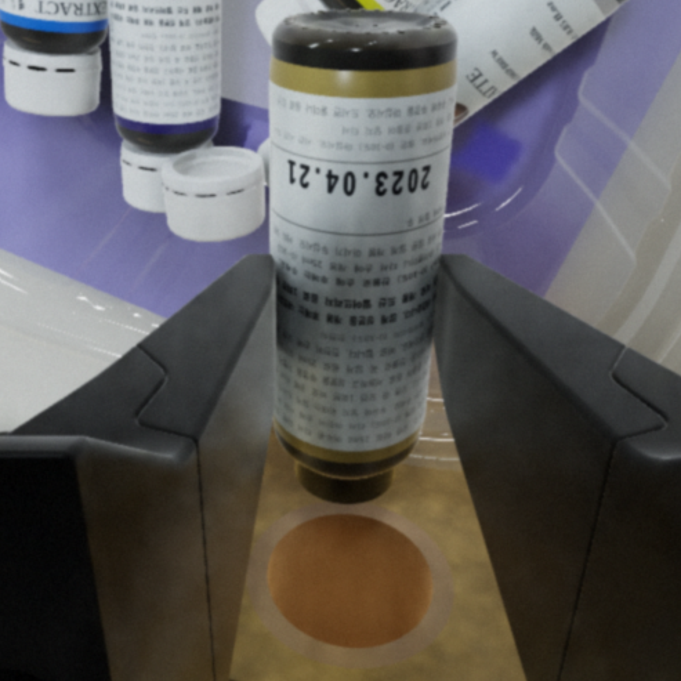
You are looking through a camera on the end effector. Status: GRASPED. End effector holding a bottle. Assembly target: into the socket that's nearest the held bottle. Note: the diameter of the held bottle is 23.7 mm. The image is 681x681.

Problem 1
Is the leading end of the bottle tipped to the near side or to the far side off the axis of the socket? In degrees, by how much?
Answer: 0°
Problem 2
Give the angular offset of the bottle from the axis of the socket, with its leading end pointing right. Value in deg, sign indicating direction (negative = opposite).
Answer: 1
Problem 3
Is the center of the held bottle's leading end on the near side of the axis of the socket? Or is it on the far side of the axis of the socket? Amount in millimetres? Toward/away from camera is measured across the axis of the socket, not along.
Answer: Far side, 6 mm
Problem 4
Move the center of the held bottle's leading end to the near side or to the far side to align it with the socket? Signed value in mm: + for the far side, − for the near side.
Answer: -6
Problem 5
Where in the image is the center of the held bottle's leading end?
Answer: x=344, y=468
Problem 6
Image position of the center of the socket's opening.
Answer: x=349, y=574
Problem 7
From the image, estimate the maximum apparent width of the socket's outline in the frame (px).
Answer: 167 px
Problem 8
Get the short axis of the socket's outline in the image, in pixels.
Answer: 132 px
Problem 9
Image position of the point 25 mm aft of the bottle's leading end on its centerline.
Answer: x=350, y=334
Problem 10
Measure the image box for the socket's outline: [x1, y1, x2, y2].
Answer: [267, 514, 432, 647]
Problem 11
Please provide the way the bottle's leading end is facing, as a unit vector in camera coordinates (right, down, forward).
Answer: [0.00, 0.91, 0.42]
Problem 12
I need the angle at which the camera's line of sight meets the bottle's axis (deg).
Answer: 50°
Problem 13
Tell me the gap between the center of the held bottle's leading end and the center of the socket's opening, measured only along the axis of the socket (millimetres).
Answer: 16 mm
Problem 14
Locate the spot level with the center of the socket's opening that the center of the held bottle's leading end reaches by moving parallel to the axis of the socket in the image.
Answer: x=340, y=544
